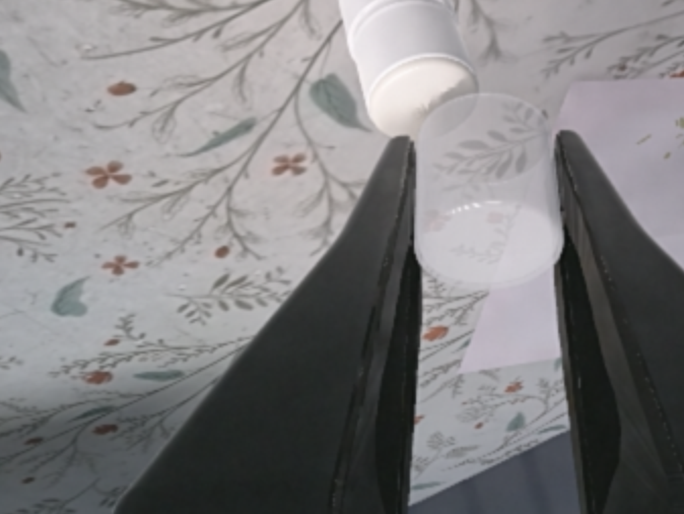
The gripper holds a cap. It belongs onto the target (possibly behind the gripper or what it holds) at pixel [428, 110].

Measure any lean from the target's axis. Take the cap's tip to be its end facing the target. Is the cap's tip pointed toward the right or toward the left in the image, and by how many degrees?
Toward the right, 13°
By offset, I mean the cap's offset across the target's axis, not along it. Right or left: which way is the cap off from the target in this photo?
It's off to the right.
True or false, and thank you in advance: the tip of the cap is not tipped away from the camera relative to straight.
False
